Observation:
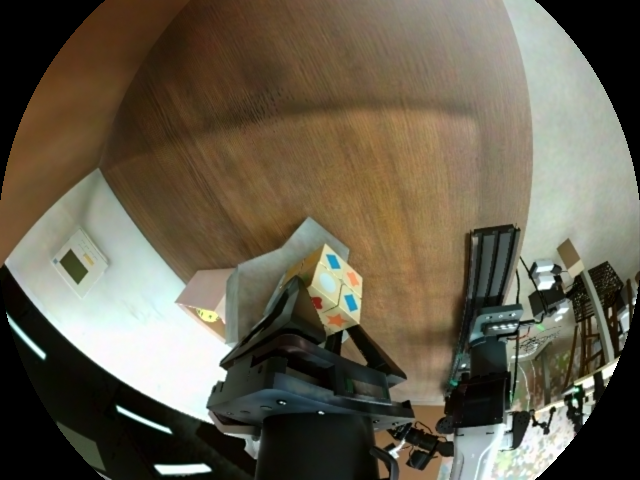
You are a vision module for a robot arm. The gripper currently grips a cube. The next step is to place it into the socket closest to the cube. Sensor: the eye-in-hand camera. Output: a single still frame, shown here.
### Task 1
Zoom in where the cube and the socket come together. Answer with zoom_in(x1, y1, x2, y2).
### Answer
zoom_in(210, 230, 350, 370)
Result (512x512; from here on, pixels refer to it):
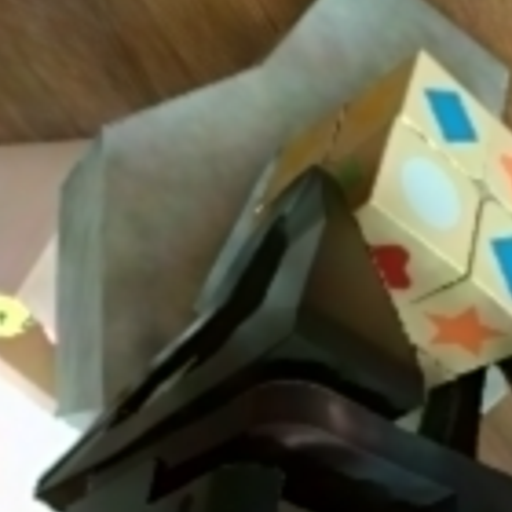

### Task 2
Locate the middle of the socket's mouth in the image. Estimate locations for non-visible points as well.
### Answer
[321, 276]

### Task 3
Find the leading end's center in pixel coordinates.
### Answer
[329, 272]

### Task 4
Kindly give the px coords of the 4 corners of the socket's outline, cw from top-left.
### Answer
[280, 142], [428, 247], [368, 414], [191, 308]

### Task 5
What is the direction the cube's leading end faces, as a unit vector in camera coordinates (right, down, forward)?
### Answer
[-0.69, 0.52, 0.51]

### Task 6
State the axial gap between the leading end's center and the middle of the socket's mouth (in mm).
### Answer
8.4

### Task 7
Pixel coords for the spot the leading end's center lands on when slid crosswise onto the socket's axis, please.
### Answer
[338, 268]

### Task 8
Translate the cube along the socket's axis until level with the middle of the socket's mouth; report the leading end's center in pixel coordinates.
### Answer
[312, 280]

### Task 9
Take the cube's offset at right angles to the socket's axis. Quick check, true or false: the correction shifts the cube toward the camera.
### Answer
False

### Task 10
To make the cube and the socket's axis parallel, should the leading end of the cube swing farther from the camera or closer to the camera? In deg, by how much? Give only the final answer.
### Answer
12° farther

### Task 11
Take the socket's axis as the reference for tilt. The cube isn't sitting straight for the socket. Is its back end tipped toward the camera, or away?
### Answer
Away

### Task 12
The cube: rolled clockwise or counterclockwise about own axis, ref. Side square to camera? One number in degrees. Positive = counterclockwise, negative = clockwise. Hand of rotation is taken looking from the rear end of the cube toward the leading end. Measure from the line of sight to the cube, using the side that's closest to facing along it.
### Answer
33
